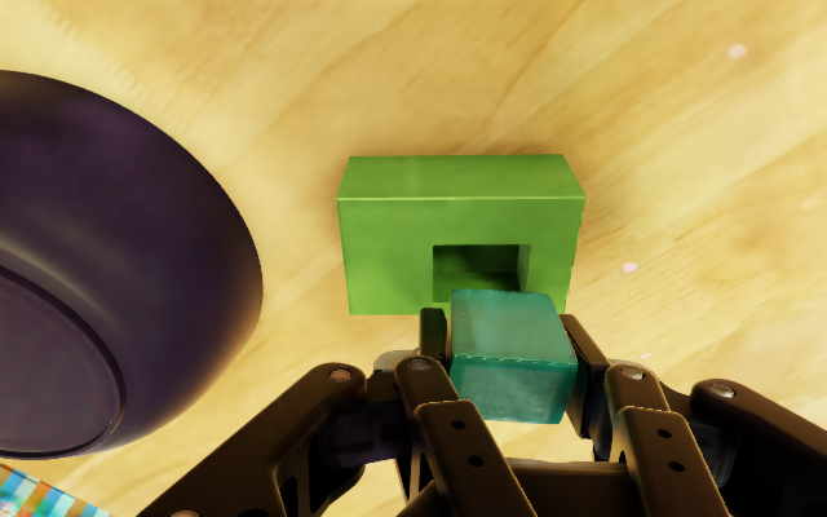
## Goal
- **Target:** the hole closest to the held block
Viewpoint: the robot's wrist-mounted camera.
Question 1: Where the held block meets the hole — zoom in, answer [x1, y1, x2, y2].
[410, 150, 700, 440]
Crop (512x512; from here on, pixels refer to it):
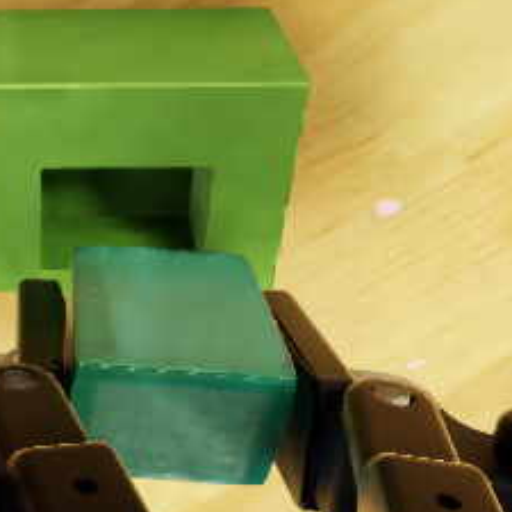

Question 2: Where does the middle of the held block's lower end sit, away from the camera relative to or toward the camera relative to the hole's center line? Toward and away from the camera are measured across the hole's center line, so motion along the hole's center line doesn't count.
away

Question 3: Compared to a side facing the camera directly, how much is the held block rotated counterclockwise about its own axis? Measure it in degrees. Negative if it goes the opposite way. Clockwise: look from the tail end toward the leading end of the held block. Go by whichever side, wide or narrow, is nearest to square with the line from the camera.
-16

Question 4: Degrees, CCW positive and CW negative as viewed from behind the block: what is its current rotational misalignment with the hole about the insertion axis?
-5°

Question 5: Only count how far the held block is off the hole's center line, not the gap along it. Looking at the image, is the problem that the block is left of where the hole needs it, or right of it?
It's right of it.

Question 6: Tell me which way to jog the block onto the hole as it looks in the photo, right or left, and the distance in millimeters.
Left, 3 millimeters

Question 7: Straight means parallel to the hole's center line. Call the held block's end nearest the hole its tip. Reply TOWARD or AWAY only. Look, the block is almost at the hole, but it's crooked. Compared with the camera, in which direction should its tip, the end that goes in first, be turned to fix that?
TOWARD

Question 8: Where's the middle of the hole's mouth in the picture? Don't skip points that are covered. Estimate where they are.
(124, 221)

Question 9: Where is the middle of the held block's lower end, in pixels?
(151, 301)

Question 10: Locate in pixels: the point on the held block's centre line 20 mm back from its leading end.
(163, 373)

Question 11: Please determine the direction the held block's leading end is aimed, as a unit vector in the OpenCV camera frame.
[0.03, -0.50, 0.87]

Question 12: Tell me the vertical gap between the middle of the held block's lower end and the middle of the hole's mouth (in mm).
24

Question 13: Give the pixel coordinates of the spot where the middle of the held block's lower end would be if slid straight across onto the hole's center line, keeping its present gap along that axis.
(134, 295)

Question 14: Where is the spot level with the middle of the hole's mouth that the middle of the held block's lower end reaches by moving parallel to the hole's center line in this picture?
(138, 227)

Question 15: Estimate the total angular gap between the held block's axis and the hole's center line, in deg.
4
